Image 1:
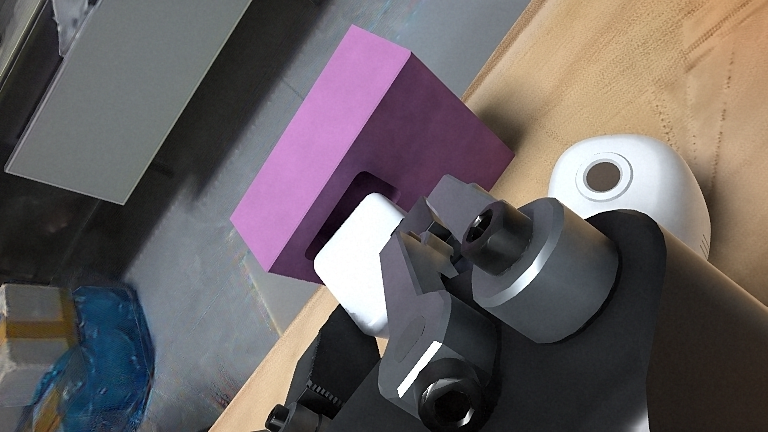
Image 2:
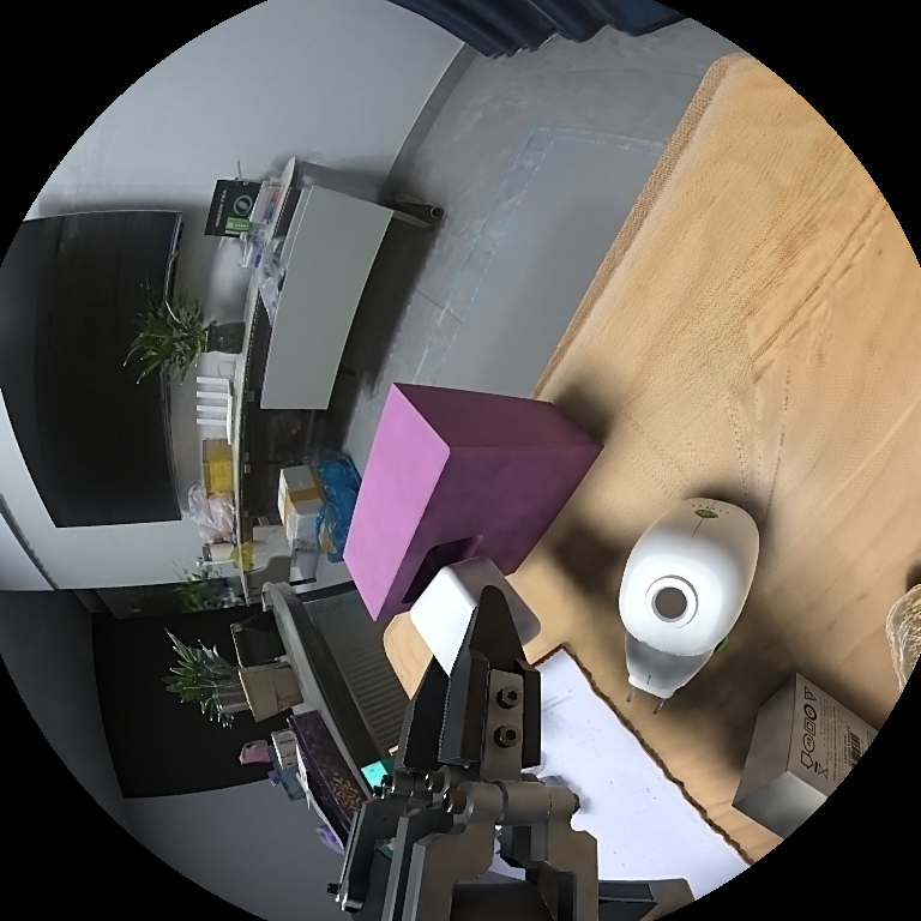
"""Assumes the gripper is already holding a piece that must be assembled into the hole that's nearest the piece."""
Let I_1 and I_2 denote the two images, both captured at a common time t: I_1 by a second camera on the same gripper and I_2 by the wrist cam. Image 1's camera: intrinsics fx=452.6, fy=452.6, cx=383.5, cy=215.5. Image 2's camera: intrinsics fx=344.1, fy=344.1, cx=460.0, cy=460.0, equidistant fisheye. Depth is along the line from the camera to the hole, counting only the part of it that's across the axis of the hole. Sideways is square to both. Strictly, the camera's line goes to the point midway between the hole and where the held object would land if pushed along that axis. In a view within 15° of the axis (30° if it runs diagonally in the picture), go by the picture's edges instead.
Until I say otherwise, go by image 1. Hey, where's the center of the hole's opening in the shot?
[354, 223]
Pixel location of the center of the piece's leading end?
[355, 233]
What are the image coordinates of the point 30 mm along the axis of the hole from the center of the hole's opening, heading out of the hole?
[403, 271]
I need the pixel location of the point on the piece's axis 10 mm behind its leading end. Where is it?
[371, 250]
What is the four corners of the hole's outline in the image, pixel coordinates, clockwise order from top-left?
[361, 168], [403, 192], [349, 271], [301, 257]
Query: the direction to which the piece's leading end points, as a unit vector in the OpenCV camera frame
[-0.58, -0.56, 0.60]
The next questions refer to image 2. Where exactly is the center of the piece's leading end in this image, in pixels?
[443, 582]
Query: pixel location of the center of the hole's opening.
[441, 571]
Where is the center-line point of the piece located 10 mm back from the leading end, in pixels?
[458, 602]
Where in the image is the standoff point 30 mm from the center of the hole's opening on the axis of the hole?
[485, 635]
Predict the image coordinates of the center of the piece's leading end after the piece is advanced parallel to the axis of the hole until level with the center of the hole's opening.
[439, 575]
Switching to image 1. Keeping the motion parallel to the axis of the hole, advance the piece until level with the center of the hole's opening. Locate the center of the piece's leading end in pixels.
[350, 228]
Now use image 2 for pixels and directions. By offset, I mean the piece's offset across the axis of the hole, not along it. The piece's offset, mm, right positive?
-2 mm
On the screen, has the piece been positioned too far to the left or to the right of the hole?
It has been positioned too far to the left.
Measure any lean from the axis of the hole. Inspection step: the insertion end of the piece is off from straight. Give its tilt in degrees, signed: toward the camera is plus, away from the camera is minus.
4°
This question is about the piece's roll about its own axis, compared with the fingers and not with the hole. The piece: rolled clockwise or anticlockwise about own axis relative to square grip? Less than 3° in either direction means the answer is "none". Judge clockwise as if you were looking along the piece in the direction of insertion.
Clockwise
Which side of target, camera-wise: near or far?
Far.
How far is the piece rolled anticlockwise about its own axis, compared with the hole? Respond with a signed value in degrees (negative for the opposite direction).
-6
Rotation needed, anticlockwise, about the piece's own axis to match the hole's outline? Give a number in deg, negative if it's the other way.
6
